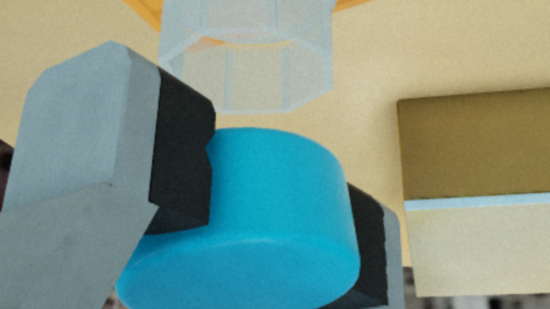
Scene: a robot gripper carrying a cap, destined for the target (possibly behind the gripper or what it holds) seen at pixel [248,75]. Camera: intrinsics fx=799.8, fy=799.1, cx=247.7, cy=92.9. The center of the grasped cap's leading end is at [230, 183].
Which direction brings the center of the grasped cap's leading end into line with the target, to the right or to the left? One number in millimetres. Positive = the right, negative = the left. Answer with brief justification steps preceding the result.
Leading end at [230, 183], target at [248, 75]
Gap along the axis ≈ 15.1 mm
Pushed straight on, it lands at [234, 86]
Its miss has a component of 13.3 px to the left
Scale that way ≈ 7.0 px/mm
Offset = 13.3 / 7.0 = 1.9 mm
Answer: 1.9
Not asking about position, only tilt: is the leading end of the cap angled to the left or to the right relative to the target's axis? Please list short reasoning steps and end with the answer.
Leading end at [230, 183]
10 mm back along its center line: [236, 252]
If it were straight, that would be at [227, 254]
The difference has a component of 8.6 px to the right
At about 7.75 px/mm, that's 8.6 / 7.75 = 1.1 mm
Its rear end leans asin(1.1 / 10) = 6° that way, so its leading end points to the left
Answer: left
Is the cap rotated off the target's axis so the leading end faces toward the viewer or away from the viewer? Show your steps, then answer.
If it were straight, the cap would be seen about 67° from end-on
It's seen about 63° from end-on
Its rear end leans 67 - 63 = 4° toward the viewer, so its leading end points away from the viewer
Answer: away
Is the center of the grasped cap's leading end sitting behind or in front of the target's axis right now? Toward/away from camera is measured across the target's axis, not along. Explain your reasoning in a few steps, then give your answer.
Leading end at [230, 183], target at [248, 75]
Gap along the axis ≈ 15.1 mm
Pushed straight on, it lands at [234, 86]
Its miss has a component of 12.4 px away from the viewer
Scale that way ≈ 3.49 px/mm
Offset = 12.4 / 3.49 = 3.6 mm
Answer: behind
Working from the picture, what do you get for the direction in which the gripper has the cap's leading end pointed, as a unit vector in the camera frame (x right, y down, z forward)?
[-0.09, -0.83, 0.56]
